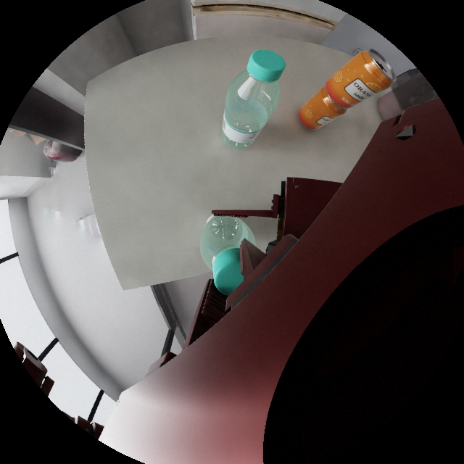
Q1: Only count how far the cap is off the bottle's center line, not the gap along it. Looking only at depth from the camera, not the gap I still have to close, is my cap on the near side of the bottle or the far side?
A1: It's on the near side.
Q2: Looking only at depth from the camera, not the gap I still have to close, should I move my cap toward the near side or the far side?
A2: Toward the far side.
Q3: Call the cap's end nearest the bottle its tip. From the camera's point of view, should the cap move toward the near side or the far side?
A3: Toward the far side.
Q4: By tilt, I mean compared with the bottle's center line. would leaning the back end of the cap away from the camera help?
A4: no
